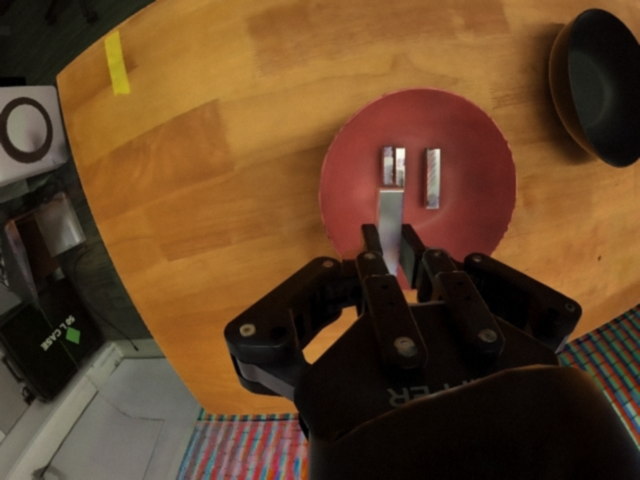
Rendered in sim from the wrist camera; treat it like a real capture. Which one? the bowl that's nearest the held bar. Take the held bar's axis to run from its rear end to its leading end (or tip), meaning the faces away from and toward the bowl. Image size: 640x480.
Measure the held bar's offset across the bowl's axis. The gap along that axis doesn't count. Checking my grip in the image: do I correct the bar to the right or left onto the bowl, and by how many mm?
Right, 42.9 mm
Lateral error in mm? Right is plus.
-42.9 mm
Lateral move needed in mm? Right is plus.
42.9 mm
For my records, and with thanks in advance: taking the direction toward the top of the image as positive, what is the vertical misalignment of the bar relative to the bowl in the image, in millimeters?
-9.3 mm
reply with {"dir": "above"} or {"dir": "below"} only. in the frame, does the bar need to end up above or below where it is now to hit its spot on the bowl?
{"dir": "above"}
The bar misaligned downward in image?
Yes
